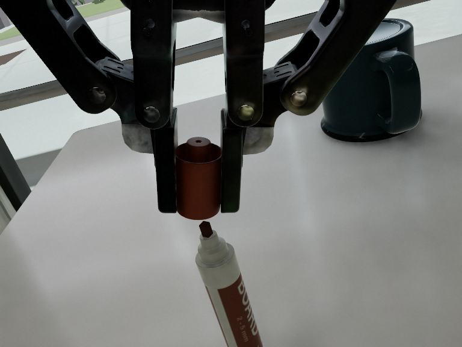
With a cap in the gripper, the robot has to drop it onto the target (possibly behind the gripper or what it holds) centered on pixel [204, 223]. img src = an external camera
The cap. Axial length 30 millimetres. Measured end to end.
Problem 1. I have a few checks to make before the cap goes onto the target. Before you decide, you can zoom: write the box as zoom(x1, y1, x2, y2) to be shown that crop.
zoom(130, 130, 240, 240)
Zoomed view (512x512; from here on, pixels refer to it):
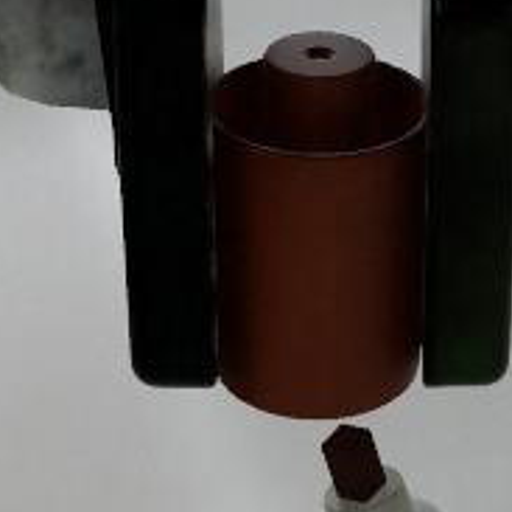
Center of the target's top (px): (344, 435)
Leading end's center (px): (317, 362)
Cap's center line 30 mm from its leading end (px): (319, 55)
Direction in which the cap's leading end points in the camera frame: [-0.04, 0.87, 0.49]
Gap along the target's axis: 8 mm
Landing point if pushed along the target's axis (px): (342, 438)
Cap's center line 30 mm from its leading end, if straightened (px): (216, 64)
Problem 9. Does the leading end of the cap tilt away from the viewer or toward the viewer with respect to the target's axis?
Away
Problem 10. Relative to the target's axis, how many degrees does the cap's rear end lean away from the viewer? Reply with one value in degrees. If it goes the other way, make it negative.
-4
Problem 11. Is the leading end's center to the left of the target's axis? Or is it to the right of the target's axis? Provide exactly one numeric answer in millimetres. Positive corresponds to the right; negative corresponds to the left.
0
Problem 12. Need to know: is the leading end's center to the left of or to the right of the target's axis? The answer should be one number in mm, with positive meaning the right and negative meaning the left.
0
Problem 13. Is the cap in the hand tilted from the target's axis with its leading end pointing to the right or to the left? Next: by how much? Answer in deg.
Left, 16 deg
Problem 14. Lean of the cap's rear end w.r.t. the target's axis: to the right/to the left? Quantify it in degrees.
Right, 16 deg
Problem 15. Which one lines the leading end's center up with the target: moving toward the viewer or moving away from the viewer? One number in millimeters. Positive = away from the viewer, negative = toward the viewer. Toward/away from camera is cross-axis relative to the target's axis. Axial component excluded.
0
